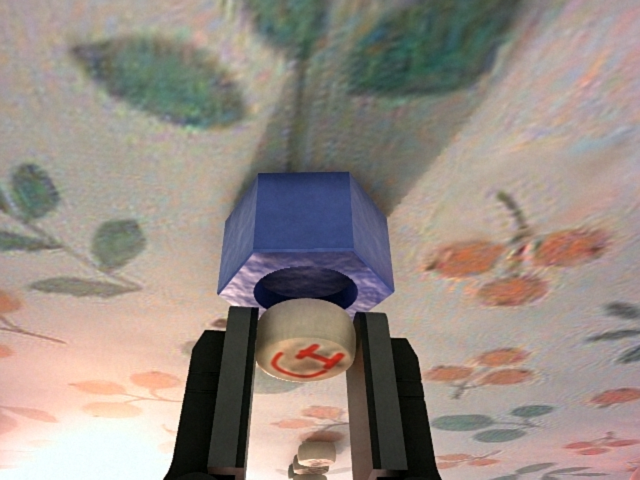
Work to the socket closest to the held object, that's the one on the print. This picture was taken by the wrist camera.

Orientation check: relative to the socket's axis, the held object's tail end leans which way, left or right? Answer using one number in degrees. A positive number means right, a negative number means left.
1
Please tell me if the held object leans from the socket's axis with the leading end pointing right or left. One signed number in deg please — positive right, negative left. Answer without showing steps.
-1
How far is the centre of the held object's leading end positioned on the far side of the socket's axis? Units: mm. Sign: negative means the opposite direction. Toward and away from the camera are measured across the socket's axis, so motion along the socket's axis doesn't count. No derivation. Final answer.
4.5
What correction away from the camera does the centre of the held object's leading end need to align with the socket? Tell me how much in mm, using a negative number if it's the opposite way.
-4.5
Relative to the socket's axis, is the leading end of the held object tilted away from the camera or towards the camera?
away
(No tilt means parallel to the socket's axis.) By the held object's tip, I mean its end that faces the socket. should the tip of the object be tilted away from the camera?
no
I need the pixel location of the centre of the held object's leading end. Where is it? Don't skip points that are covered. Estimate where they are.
[305, 323]
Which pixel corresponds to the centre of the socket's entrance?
[305, 294]
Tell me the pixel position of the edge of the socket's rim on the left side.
[253, 294]
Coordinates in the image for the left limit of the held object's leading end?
[257, 324]
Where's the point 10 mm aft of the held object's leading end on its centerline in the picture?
[305, 360]
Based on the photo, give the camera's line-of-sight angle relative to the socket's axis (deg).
60
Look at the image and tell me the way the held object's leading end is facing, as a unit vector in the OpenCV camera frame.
[-0.03, -0.75, 0.67]
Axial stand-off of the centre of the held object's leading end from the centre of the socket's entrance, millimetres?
5.7 mm
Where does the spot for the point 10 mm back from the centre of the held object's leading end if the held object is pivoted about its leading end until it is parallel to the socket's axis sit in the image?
[304, 362]
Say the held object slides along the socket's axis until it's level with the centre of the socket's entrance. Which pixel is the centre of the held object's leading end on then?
[305, 303]
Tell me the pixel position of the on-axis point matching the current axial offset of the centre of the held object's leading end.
[305, 315]
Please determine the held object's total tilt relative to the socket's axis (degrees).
6
